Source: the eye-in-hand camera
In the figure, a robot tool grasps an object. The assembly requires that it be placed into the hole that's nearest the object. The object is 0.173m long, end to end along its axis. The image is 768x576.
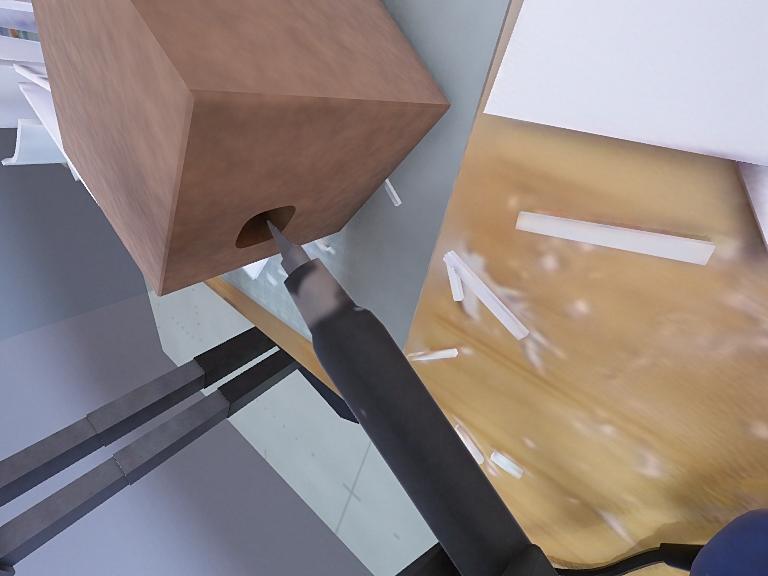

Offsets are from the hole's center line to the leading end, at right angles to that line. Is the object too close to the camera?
Yes.
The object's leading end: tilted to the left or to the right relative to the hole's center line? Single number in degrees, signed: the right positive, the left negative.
-0.6
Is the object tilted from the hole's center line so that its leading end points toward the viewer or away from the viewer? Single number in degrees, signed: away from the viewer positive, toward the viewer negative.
-1.6
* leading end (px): [267, 220]
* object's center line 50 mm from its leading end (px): [371, 376]
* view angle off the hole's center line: 68.9°
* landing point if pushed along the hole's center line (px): [265, 217]
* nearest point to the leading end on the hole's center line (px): [268, 230]
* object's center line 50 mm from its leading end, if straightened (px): [370, 378]
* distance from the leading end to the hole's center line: 6.5 mm
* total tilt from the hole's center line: 1.7°
